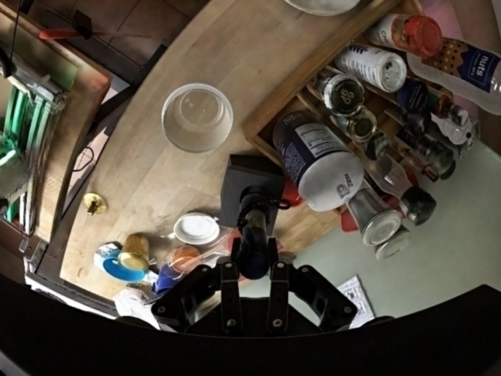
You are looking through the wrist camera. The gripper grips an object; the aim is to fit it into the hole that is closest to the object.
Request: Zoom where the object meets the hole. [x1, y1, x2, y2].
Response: [200, 140, 330, 270]
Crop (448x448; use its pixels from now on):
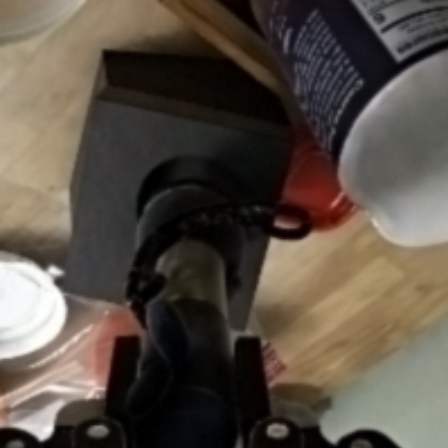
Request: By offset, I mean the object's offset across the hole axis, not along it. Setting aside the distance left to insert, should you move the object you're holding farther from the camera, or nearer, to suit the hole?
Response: Nearer
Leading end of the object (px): (191, 225)
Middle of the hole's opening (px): (193, 209)
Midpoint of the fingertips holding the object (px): (185, 366)
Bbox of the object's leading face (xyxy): [141, 177, 241, 270]
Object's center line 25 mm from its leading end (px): (191, 248)
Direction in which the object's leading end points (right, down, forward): [0.03, -0.29, 0.96]
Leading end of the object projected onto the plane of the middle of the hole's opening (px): (193, 216)
